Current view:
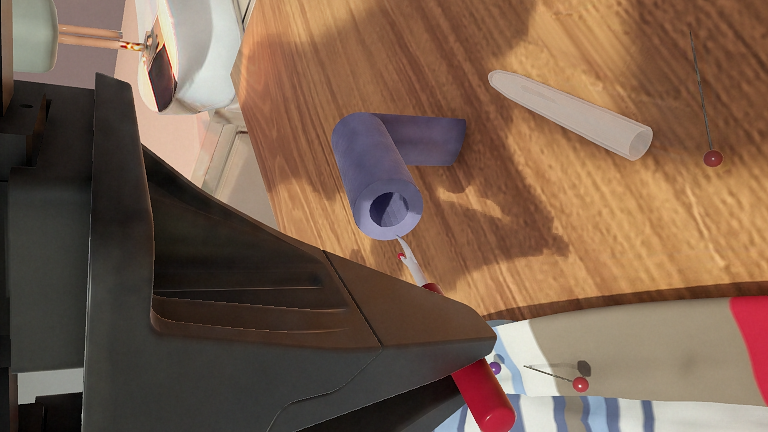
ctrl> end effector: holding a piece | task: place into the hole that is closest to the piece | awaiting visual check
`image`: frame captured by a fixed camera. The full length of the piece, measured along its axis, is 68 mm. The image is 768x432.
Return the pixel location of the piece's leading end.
(396, 234)
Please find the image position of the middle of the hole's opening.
(389, 210)
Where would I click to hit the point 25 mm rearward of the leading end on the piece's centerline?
(424, 284)
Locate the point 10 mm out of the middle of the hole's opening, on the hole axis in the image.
(396, 227)
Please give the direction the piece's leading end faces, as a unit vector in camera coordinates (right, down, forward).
[-0.23, -0.44, 0.87]
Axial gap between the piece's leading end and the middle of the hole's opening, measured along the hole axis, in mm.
14.4 mm
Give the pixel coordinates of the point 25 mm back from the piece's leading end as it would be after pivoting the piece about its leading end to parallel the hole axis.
(420, 291)
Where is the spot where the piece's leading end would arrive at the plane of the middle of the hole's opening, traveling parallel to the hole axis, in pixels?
(386, 208)
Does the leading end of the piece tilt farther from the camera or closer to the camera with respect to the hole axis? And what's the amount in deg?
3 degrees farther
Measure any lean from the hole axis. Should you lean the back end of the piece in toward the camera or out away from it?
away
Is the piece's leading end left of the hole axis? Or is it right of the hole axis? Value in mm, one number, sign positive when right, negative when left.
-0.6
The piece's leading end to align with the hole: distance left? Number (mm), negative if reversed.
-0.6
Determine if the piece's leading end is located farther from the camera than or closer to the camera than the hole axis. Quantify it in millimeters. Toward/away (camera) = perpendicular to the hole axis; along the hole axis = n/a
0.9 mm closer
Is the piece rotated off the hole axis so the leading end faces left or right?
Left
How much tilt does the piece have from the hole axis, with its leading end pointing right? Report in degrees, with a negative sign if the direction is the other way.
-3
